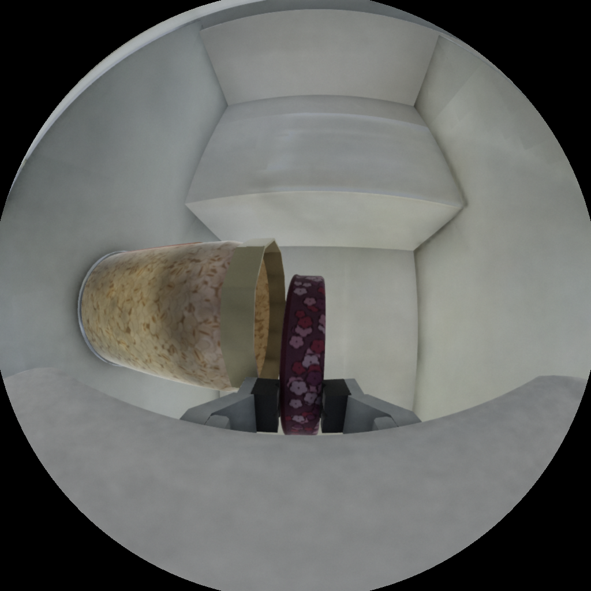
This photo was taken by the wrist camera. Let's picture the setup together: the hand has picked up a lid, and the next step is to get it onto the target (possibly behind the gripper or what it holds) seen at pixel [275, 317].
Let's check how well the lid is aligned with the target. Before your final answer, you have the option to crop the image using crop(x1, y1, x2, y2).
crop(90, 180, 410, 500)
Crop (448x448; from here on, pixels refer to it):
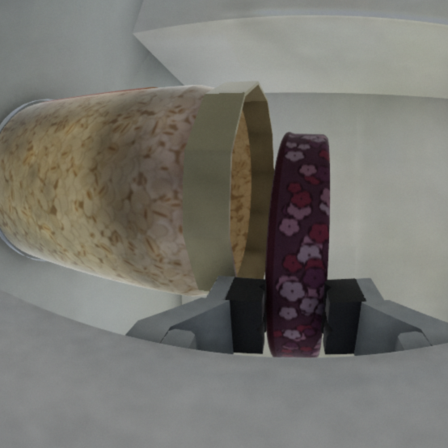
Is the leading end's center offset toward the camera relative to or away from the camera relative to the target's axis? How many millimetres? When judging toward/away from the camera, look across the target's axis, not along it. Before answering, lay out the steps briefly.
Leading end at (283, 245), target at (260, 192)
Gap along the axis ≈ 10.0 mm
Pushed straight on, it lands at (262, 244)
Its miss has a component of 4.4 px away from the camera
Scale that way ≈ 0.39 px/mm
Offset = 4.4 / 0.39 = 11.3 mm
=> 11.3 mm away
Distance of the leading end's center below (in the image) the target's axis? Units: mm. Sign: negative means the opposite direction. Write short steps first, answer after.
Leading end at (283, 245), target at (260, 192)
Gap along the axis ≈ 10.0 mm
Pushed straight on, it lands at (262, 244)
Its miss has a component of 51.2 px down in the image
Scale that way ≈ 2.22 px/mm
Offset = 51.2 / 2.22 = 23.1 mm
=> 23.1
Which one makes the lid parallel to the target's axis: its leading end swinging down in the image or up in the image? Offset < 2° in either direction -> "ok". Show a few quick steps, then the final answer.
Leading end at (283, 245)
10 mm back along its center line: (305, 246)
If it were straight, that would be at (305, 246)
The difference has a component of 0.1 px down in the image
At about 2.15 px/mm, that's 0.1 / 2.15 = 0.0 mm
Its back end leans asin(0.0 / 10) = 0° that way
=> ok
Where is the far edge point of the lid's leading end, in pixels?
(292, 239)
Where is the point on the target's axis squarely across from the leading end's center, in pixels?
(283, 193)
